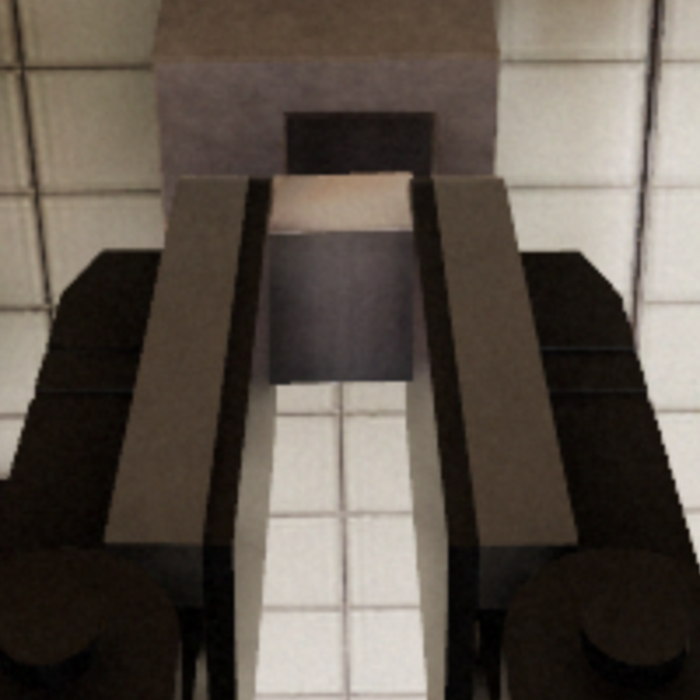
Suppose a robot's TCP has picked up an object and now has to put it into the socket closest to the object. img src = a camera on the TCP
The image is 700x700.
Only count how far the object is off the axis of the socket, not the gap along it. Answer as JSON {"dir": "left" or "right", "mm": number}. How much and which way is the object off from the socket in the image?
{"dir": "left", "mm": 1.5}
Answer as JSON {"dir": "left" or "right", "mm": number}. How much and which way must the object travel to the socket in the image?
{"dir": "right", "mm": 1.5}
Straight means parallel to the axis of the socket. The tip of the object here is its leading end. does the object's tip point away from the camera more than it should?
yes
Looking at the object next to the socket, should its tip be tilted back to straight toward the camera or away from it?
Its tip should be tilted back toward the camera.
